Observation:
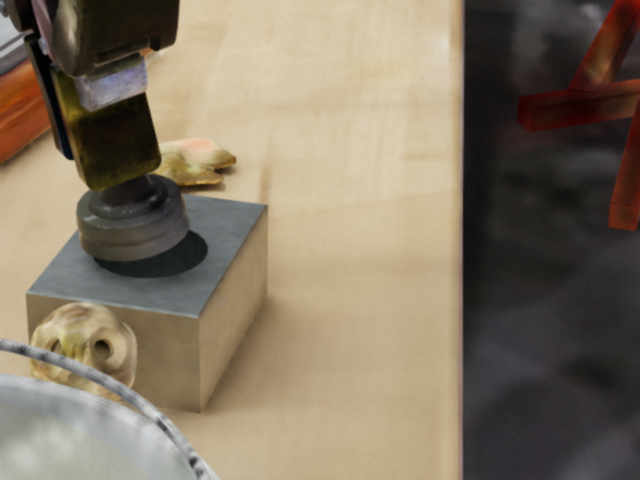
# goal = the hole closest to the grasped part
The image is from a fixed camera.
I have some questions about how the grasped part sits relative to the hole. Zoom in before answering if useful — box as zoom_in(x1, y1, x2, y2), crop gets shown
zoom_in(10, 140, 240, 370)
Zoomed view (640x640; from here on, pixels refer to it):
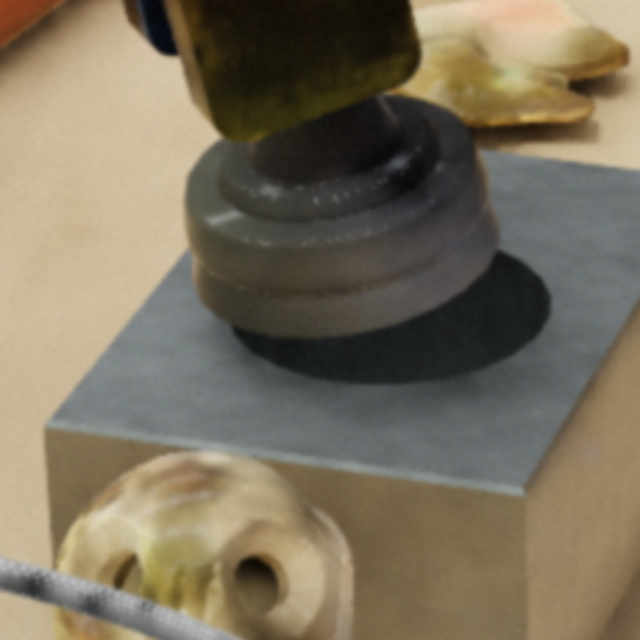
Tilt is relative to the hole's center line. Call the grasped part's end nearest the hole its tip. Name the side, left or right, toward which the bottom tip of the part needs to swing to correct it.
left
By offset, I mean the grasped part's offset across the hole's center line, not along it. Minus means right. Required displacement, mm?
-4.1 mm
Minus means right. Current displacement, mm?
4.1 mm
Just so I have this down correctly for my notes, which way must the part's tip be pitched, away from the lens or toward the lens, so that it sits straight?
Toward
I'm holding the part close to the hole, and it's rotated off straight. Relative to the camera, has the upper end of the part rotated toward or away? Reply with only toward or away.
toward
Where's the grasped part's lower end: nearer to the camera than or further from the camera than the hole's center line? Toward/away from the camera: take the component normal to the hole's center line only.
Nearer
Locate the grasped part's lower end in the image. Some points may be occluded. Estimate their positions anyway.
(347, 252)
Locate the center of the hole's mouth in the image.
(389, 306)
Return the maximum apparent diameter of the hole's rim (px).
324
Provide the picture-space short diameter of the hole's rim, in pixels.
153
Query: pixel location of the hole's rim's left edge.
(227, 311)
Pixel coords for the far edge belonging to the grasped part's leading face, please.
(344, 174)
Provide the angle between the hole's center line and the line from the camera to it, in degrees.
62
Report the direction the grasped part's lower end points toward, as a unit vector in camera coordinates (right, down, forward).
[0.11, 0.84, 0.53]
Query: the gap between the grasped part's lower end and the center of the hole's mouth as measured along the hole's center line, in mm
7.4
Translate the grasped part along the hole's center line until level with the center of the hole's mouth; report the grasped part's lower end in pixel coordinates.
(349, 318)
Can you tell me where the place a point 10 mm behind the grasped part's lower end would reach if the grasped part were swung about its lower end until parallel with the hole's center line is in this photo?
(344, 163)
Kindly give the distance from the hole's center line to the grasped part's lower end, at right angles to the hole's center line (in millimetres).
4.7
